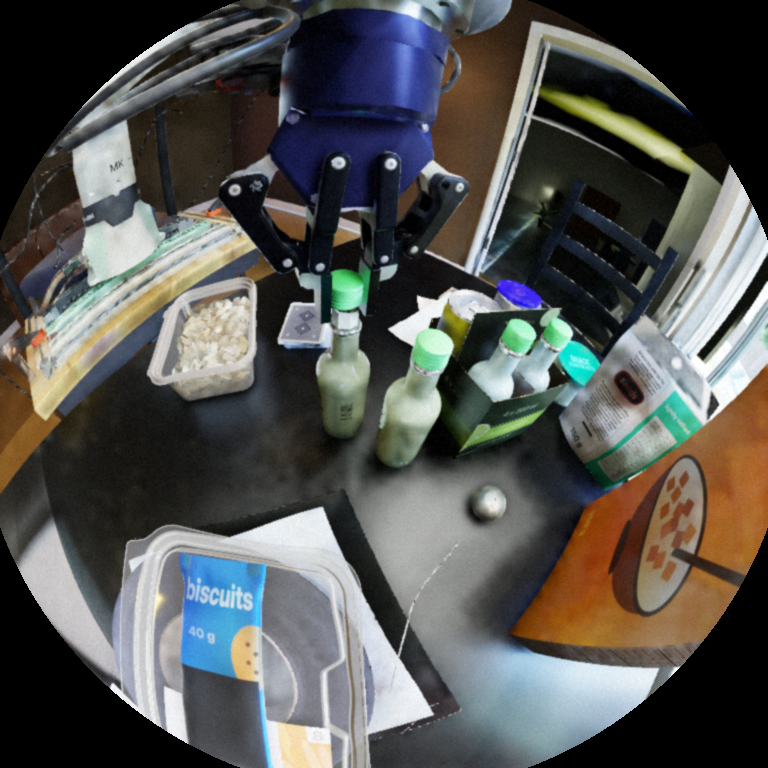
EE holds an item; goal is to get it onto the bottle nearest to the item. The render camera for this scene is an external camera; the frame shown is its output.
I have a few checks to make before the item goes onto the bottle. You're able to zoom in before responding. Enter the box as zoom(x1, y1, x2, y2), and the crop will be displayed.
zoom(280, 230, 380, 330)
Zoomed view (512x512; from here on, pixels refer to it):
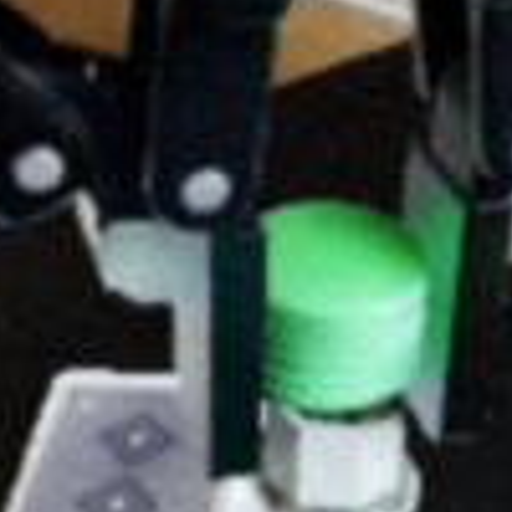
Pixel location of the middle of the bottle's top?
[337, 388]
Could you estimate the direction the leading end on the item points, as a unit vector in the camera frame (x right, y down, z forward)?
[-0.16, 0.54, 0.82]
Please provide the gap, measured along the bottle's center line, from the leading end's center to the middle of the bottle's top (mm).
9.4
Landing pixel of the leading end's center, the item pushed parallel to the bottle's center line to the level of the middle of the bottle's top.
[319, 411]
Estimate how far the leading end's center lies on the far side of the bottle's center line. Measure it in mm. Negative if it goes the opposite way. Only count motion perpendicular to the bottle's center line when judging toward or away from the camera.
-5.5
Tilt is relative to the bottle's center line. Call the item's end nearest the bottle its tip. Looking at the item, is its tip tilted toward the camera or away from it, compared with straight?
away
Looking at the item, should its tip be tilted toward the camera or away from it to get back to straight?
toward
